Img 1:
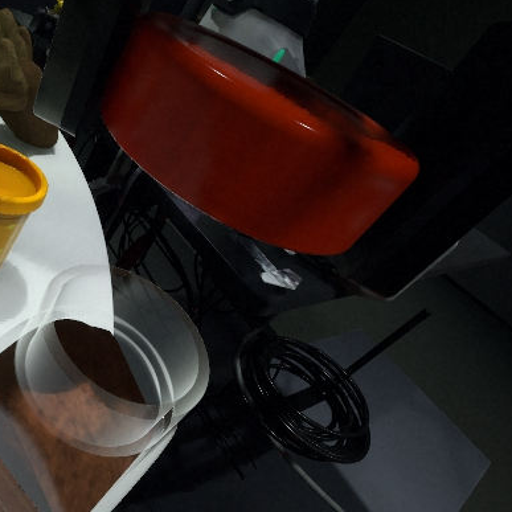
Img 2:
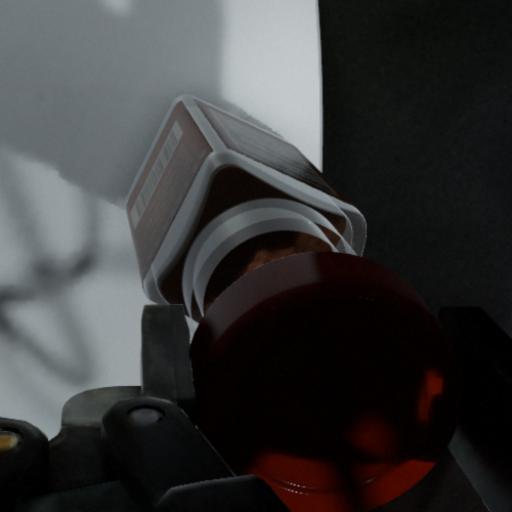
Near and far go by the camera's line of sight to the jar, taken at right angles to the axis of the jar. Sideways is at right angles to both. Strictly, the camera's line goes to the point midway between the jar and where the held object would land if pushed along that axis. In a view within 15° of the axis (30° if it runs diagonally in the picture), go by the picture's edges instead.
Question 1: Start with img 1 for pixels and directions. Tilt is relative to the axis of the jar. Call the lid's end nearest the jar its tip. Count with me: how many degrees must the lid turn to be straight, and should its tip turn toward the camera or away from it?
2 degrees, toward the camera.
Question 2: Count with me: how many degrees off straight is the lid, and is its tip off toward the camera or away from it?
2 degrees, away from the camera.
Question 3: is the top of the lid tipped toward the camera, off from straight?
yes
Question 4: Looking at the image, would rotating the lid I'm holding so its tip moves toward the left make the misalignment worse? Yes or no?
No
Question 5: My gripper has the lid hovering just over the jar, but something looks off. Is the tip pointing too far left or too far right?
Too far right.
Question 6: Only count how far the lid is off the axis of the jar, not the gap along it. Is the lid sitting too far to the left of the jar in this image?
Yes
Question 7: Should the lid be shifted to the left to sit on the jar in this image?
No
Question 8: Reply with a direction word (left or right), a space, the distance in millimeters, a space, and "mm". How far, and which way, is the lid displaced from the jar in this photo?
left 3.2 mm
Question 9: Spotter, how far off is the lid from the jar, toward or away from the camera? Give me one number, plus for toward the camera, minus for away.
-3.0 mm
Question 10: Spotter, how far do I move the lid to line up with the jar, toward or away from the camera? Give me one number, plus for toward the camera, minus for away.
+3.0 mm
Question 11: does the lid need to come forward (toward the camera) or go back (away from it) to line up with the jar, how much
forward, 3.0 mm
